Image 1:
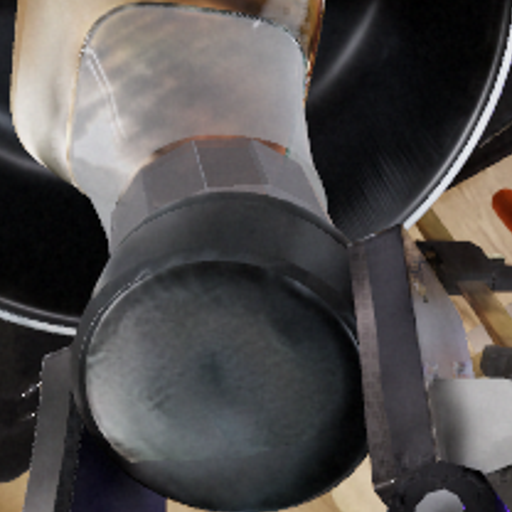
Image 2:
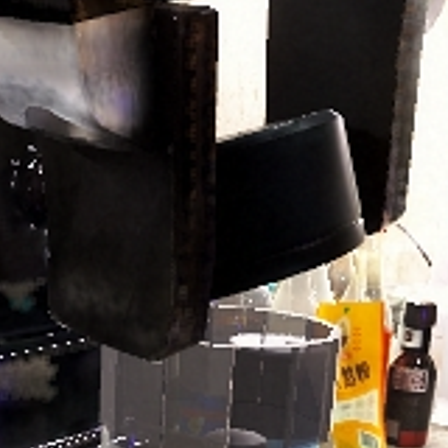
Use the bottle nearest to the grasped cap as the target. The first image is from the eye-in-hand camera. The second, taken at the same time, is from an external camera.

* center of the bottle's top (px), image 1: (233, 290)
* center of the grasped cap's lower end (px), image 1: (241, 315)
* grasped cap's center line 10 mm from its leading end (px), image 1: (232, 352)
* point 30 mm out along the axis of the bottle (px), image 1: (271, 424)
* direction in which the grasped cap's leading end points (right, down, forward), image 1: [0.11, -0.29, 0.95]
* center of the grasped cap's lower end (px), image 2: (226, 280)
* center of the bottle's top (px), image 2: (222, 323)
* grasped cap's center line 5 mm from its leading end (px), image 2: (218, 247)
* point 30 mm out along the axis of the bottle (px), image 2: (236, 109)
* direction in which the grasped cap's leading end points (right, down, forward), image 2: [0.26, 0.94, 0.24]
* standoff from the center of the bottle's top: 6.2 mm
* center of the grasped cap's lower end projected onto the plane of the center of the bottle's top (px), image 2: (223, 323)
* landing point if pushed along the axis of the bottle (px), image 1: (234, 291)
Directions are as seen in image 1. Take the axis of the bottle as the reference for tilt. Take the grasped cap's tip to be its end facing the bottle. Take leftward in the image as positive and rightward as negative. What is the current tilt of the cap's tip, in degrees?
-15°
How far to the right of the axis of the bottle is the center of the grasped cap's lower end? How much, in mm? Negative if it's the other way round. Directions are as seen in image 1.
0.1
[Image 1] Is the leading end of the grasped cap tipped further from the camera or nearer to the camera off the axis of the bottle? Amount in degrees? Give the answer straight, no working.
8 degrees further
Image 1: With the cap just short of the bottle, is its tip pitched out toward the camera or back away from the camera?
Back away from the camera
